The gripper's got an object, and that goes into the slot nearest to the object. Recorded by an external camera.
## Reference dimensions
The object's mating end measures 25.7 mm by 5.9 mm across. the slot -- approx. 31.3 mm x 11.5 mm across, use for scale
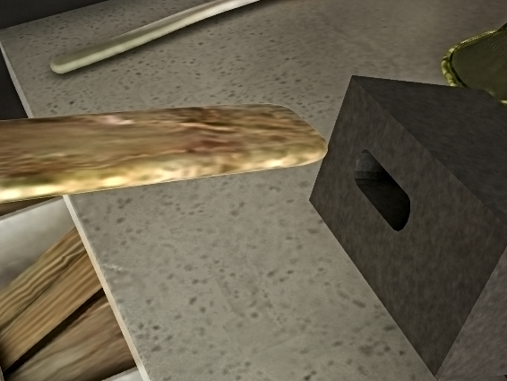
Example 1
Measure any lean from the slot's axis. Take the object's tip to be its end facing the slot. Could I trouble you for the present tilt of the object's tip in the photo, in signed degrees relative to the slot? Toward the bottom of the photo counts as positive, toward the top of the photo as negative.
-9°
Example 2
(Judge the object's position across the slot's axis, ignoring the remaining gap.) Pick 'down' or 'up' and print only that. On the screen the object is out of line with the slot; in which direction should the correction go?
down
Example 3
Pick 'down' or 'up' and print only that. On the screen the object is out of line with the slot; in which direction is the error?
up
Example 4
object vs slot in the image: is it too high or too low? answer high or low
high
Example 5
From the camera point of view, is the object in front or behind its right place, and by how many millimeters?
In front, 12.4 mm
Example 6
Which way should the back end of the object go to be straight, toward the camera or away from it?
Away from the camera, by 9°.
